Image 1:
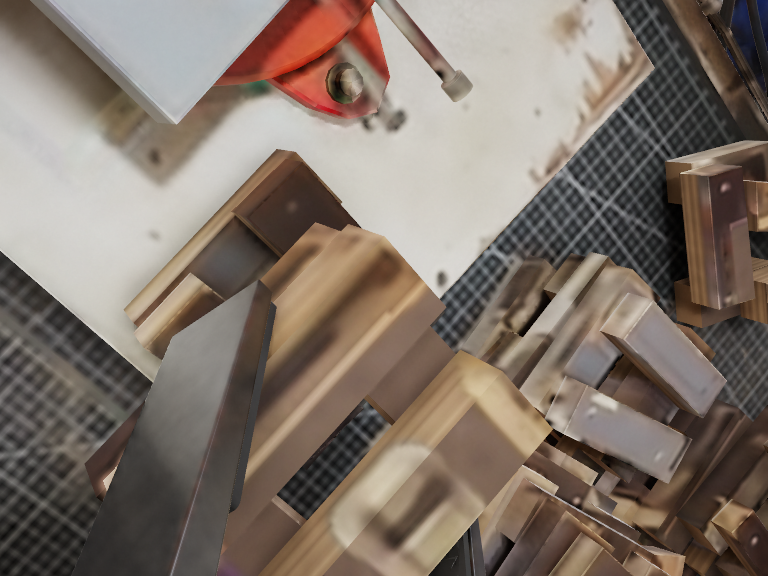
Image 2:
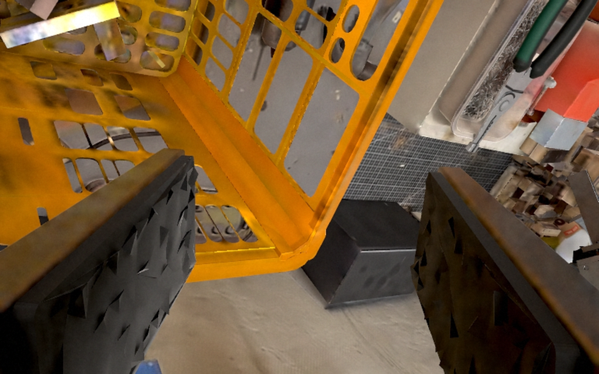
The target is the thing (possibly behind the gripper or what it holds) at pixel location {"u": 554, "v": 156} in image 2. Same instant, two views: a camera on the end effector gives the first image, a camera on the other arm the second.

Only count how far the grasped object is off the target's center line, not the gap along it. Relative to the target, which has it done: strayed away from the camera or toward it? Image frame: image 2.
toward
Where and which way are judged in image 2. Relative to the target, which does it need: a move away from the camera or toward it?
away
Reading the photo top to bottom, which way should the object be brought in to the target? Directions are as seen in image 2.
Toward the top
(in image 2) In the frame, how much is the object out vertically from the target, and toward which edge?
1.9 mm, toward the bottom edge
